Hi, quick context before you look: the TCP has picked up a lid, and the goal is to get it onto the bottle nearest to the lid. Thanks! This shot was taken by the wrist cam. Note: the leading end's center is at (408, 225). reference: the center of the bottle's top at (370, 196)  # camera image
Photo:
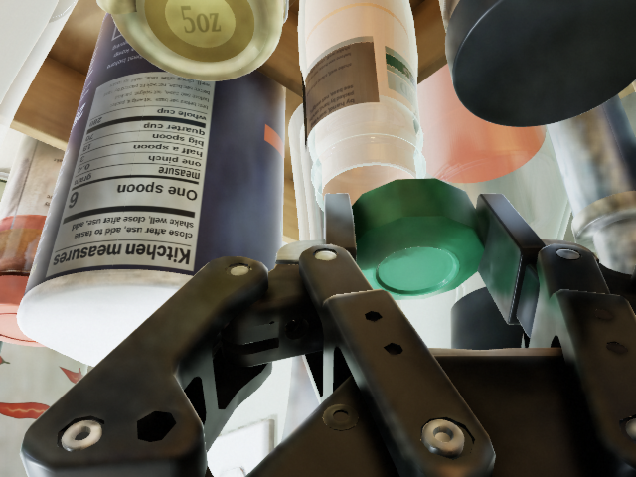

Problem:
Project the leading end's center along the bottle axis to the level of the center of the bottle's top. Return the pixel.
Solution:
(404, 192)

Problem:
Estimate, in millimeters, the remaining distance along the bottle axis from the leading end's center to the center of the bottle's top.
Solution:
12 mm

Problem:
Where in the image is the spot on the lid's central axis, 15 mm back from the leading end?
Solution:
(414, 265)

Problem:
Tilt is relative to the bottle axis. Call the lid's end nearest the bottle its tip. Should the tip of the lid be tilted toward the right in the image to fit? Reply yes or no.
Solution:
yes

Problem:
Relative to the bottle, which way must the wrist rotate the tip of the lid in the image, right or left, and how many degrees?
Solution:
Right, 2 degrees

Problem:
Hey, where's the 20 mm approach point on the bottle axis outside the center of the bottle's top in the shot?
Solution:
(374, 250)

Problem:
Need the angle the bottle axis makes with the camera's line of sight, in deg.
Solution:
55°

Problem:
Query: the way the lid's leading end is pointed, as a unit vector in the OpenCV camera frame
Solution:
[-0.02, -0.77, 0.64]

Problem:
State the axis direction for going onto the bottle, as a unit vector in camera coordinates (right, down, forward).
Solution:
[-0.02, -0.86, 0.51]

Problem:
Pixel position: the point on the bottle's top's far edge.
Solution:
(374, 224)

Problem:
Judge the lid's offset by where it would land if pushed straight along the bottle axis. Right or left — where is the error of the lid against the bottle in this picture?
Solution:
Right

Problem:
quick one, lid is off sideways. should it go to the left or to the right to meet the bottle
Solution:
to the left

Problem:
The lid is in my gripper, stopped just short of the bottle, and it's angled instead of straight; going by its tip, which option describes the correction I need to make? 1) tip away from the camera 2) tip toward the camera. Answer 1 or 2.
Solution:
2

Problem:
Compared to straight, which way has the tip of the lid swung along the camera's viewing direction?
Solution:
Away from the camera

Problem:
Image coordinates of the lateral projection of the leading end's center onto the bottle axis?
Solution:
(372, 229)
